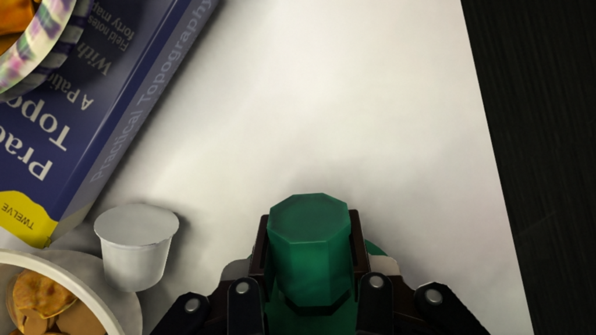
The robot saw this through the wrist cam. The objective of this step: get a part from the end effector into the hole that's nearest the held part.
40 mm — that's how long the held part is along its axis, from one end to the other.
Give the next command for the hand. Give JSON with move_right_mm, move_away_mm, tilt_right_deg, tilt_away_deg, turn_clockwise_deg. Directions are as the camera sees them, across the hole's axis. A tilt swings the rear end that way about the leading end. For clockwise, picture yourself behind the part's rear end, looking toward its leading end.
{"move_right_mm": -0.4, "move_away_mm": 3.0, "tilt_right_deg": 0, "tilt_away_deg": -1, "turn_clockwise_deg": 0}
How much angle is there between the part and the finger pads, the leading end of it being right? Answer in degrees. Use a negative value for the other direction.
+1
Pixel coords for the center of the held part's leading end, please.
(313, 276)
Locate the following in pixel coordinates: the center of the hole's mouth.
(314, 284)
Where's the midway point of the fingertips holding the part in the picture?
(310, 224)
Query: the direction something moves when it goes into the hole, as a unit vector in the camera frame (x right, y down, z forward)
[0.10, 0.88, 0.46]
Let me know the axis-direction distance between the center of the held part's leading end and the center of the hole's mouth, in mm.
9.7 mm
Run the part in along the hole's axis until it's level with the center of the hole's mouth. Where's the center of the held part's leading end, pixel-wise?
(315, 289)
